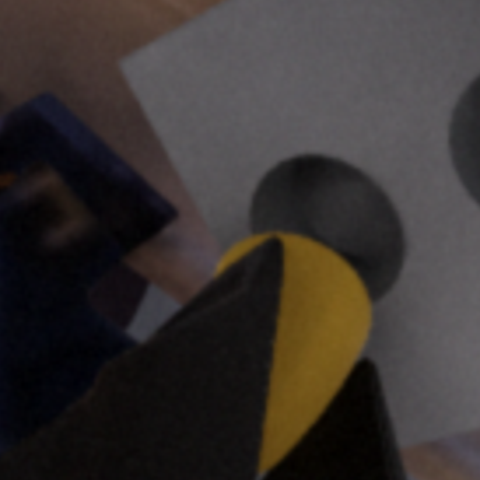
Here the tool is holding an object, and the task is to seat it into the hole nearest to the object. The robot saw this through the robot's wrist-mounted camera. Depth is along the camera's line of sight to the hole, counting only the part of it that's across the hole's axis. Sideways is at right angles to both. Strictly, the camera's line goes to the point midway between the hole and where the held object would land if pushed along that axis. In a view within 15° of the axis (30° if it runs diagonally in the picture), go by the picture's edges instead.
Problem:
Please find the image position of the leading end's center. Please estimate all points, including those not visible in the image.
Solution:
(292,300)
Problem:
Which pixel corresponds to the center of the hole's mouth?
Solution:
(324,233)
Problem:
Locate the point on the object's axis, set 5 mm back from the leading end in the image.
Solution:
(284,318)
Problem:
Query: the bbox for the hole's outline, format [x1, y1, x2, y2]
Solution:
[249, 154, 405, 310]
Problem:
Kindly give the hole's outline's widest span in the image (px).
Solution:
170 px
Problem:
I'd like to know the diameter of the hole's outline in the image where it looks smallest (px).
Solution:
138 px
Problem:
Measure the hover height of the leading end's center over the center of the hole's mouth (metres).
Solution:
0.0074 m
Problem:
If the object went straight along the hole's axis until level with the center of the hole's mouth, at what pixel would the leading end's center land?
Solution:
(307,280)
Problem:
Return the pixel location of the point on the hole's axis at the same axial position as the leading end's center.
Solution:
(310,252)
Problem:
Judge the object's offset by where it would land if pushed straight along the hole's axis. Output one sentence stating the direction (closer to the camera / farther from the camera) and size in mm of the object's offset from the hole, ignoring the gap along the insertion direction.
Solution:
The object is 11.9 mm farther from the camera.
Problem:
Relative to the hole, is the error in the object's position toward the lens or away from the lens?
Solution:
Away from the lens
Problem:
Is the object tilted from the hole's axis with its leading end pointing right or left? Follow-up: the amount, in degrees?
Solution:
Left, 10°
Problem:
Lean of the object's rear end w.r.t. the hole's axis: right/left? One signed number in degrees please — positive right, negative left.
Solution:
10
